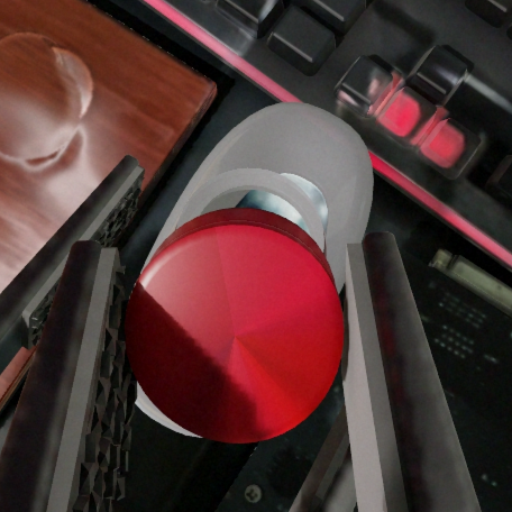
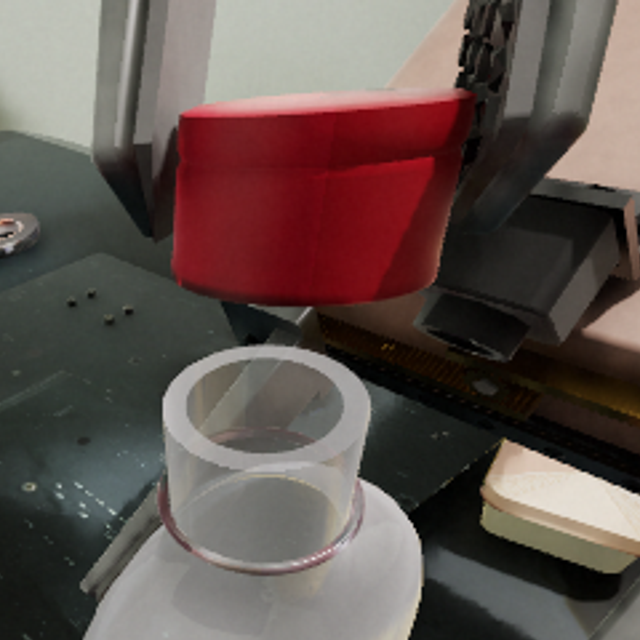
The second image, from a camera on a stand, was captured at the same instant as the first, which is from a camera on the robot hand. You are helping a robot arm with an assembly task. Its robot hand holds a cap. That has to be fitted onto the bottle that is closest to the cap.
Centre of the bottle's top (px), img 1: [249, 241]
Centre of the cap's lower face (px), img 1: [239, 306]
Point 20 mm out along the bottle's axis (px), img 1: [250, 228]
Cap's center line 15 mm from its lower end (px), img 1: [236, 330]
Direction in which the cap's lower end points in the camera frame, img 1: [0.01, -0.08, 1.00]
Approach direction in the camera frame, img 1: [-0.02, 0.15, 0.99]
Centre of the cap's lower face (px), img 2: [294, 268]
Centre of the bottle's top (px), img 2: [261, 401]
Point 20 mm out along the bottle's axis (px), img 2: [270, 252]
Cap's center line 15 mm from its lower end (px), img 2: [312, 129]
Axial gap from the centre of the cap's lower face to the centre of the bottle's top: 12 mm
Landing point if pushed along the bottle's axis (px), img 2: [286, 351]
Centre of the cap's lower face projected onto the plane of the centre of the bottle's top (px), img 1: [240, 308]

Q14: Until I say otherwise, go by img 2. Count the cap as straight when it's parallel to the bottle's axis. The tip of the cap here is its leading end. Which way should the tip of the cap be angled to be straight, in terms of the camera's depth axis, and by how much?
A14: Away from the camera, 13.5°

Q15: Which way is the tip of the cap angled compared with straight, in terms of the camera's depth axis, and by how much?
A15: Toward the camera, 13.5°

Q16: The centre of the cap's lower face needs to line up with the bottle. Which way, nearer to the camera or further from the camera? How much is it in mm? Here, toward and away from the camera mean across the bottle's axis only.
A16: Nearer, 11 mm

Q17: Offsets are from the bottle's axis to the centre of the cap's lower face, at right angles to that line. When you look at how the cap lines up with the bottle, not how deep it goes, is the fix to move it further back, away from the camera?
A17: No

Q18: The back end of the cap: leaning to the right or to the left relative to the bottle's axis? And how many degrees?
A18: Right, 2.6°

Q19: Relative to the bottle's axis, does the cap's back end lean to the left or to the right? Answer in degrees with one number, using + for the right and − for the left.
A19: 2.6
